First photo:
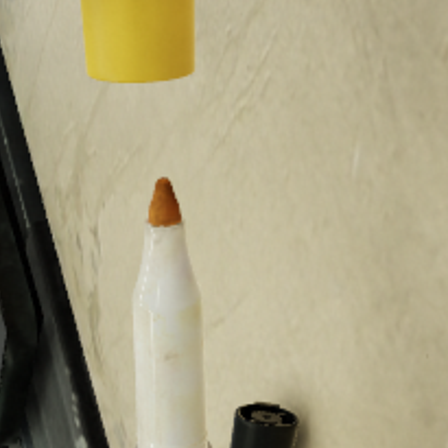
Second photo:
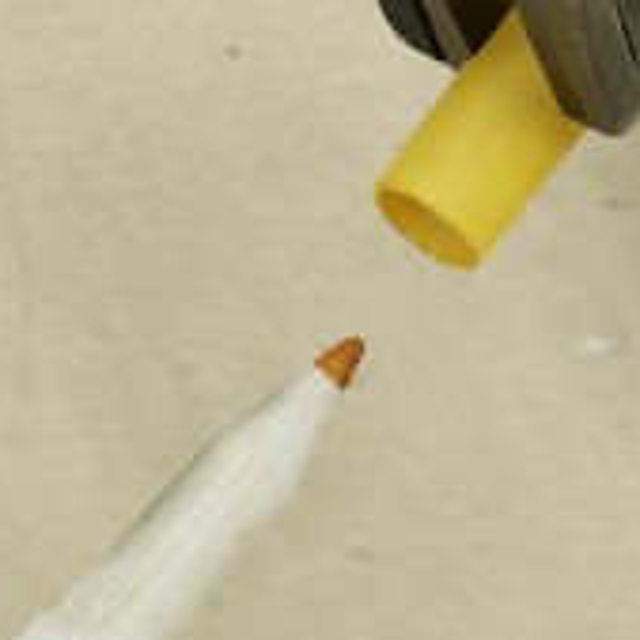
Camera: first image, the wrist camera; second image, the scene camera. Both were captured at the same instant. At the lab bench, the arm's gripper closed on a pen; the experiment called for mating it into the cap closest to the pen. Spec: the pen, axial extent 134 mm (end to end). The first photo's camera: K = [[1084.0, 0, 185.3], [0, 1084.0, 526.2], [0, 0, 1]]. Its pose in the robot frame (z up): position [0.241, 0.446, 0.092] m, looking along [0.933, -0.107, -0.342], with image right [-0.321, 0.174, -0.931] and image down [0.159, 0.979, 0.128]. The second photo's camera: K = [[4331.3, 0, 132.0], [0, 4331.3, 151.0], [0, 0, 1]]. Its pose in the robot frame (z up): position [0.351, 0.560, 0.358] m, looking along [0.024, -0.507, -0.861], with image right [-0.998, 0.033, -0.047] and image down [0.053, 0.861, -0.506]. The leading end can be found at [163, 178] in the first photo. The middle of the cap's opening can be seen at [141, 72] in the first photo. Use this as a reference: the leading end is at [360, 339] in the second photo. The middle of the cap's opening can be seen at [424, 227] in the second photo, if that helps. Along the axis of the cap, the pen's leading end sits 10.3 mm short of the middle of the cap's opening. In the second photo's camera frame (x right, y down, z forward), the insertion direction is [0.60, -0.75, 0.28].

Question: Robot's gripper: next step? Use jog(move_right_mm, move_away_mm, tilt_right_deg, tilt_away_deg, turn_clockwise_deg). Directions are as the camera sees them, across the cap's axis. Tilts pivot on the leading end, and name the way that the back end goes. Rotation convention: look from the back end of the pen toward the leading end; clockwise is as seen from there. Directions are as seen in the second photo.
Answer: jog(-1.4, -1.2, 3, -2, 0)
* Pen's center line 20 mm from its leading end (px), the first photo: [169, 350]
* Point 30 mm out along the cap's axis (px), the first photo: [155, 351]
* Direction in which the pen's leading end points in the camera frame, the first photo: [-0.02, -0.80, -0.60]
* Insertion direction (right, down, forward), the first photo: [-0.03, -0.84, -0.54]
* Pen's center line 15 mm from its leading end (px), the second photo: [241, 478]
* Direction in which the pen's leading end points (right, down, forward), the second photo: [0.65, -0.72, 0.25]
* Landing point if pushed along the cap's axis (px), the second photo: [435, 241]
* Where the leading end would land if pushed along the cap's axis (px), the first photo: [158, 72]
